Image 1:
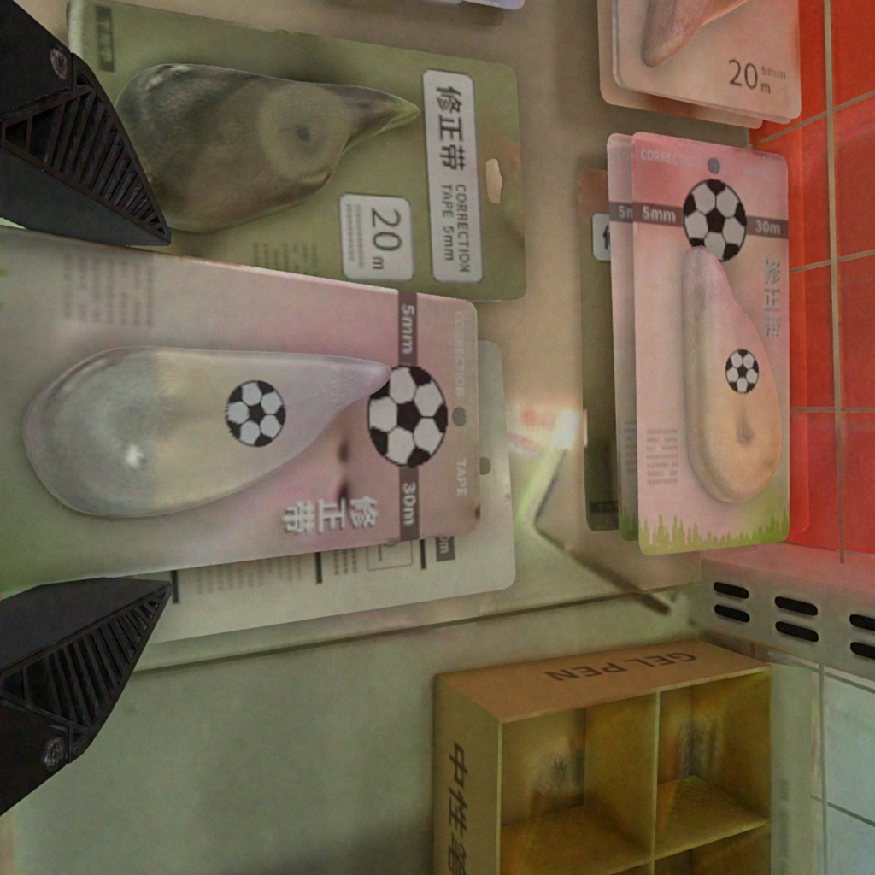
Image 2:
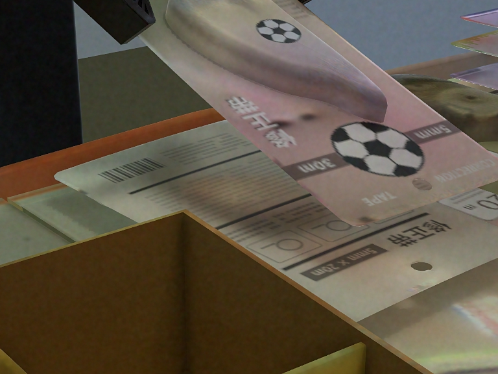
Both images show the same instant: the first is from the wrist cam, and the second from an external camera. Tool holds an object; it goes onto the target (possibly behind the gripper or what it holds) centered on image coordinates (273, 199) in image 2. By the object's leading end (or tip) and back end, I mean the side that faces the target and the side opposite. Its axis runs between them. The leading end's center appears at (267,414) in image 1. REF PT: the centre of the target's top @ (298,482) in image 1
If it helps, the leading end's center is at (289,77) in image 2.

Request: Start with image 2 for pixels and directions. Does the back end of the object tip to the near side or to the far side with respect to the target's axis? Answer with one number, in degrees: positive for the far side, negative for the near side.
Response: -15

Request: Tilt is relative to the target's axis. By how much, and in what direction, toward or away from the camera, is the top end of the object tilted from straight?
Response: 15° toward the camera

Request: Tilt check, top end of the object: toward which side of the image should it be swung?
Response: Left

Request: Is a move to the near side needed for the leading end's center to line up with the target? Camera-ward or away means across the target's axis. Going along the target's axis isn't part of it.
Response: yes
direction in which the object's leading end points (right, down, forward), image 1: [-0.67, -0.02, 0.74]
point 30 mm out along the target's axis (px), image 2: (274,121)
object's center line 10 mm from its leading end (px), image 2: (294,54)
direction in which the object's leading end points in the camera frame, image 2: [-0.18, 0.77, 0.61]
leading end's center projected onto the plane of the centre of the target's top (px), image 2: (287,172)
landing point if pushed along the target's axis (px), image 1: (243,416)

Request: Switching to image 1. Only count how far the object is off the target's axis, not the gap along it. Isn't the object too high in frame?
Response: Yes

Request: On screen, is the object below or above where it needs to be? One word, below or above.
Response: above
